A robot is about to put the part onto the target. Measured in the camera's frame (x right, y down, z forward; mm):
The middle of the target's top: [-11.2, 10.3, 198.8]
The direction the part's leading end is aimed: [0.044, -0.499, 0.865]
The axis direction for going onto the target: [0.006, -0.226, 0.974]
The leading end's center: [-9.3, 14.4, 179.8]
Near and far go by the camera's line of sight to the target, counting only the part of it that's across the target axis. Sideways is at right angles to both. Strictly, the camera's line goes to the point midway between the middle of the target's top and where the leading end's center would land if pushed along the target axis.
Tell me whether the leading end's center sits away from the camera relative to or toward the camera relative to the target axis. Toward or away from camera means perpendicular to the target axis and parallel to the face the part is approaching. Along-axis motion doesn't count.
Toward
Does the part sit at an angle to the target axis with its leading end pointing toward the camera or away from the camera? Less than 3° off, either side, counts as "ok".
Toward
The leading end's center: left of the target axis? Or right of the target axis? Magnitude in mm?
Right, 1.9 mm
